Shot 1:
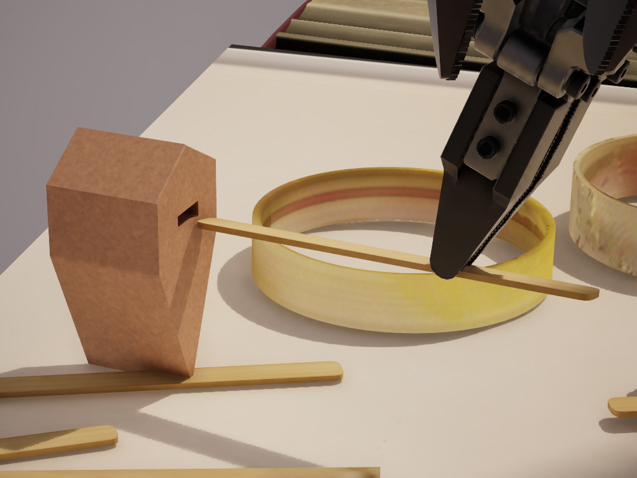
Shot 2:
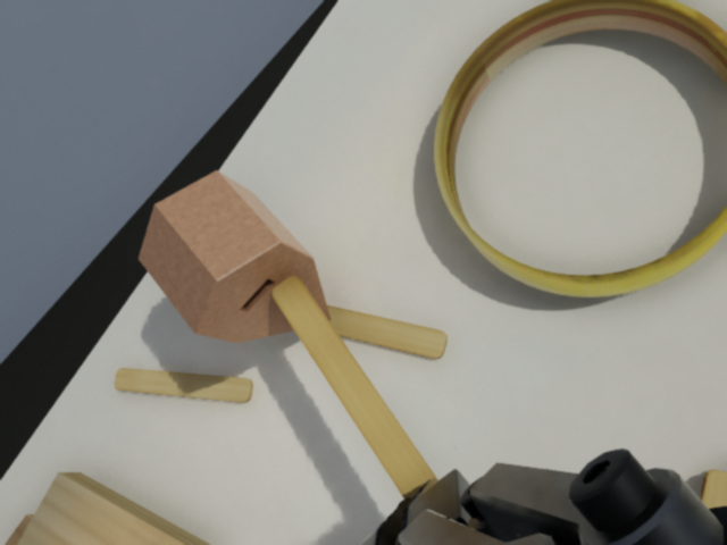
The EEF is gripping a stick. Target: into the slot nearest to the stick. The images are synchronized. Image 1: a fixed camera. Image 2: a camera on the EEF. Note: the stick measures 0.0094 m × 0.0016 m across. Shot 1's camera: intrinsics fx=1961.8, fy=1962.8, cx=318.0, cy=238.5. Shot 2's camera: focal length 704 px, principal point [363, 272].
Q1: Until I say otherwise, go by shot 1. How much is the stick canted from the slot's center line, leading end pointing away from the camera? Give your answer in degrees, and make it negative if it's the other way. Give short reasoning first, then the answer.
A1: If it were straight, the stick would be seen about 66° from end-on
It's seen about 59° from end-on
Its rear end leans 66 - 59 = 7° closer to the camera, so its leading end points farther from the camera
Answer: 7
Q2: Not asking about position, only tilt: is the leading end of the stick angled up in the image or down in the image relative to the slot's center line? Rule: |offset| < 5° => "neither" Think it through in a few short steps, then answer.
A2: Leading end at [202, 222]
50 mm back along its center line: [366, 252]
If it were straight, that would be at [375, 252]
The difference has a component of 1.7 px down in the image
At about 3.85 px/mm, that's 1.7 / 3.85 = 0.4 mm
Its rear end leans asin(0.4 / 50) = 0° that way
Answer: neither
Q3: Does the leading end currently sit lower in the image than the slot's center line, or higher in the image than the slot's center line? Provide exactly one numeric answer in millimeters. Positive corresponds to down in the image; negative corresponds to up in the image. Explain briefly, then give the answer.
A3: Leading end at [202, 222], slot at [188, 216]
Gap along the axis ≈ 0.8 mm
Pushed straight in, it lands at [200, 221]
Its miss has a component of 3.5 px down in the image
Scale that way ≈ 3.73 px/mm
Offset = 3.5 / 3.73 = 0.9 mm
Answer: 0.9
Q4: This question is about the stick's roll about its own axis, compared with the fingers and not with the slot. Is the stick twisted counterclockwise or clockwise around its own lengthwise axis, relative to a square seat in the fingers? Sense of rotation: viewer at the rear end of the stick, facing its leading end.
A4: Clockwise
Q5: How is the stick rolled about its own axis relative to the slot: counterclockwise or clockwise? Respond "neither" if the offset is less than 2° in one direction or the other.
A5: Clockwise
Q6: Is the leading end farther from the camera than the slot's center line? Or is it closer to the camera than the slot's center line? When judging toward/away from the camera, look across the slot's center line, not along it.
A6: Farther
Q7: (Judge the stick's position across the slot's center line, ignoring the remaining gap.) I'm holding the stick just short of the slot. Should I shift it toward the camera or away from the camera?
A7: I should shift it toward the camera.
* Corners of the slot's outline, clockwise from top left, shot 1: [177, 216], [198, 200], [198, 215], [178, 232]
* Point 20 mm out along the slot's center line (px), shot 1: [256, 228]
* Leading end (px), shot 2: [283, 283]
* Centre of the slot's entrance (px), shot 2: [257, 295]
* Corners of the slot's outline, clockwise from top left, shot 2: [267, 278], [275, 282], [247, 312], [239, 309]
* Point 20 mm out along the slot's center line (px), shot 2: [298, 344]
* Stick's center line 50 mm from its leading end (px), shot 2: [376, 422]
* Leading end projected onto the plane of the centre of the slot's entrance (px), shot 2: [281, 281]
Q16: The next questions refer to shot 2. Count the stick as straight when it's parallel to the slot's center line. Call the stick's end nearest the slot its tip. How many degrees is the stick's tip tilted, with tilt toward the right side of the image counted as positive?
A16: 6°
